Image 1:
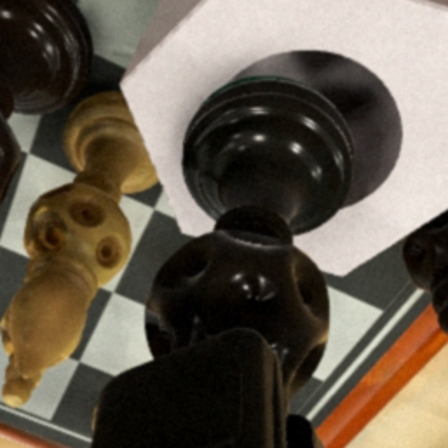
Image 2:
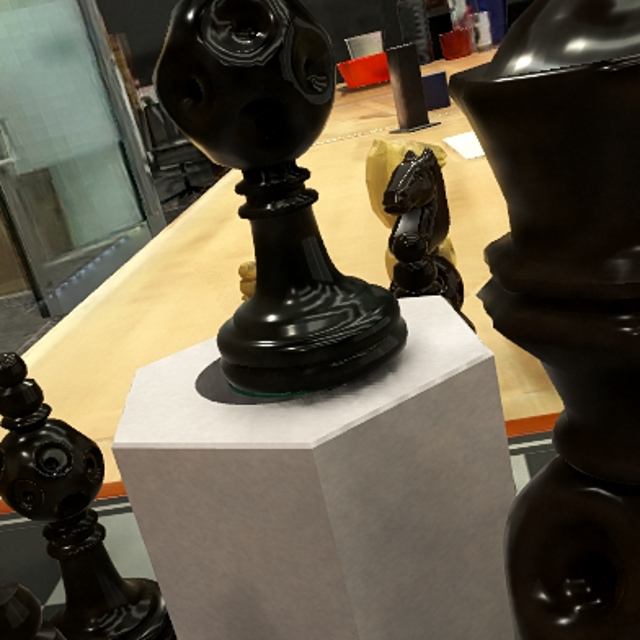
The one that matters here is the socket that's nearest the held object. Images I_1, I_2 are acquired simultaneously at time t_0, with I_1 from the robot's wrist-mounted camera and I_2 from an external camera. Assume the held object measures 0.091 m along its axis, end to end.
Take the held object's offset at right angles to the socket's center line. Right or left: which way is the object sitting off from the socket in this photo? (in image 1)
left

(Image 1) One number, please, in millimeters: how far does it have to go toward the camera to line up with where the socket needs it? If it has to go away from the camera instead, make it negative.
+3 mm

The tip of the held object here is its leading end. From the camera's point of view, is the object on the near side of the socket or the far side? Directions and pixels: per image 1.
The far side.
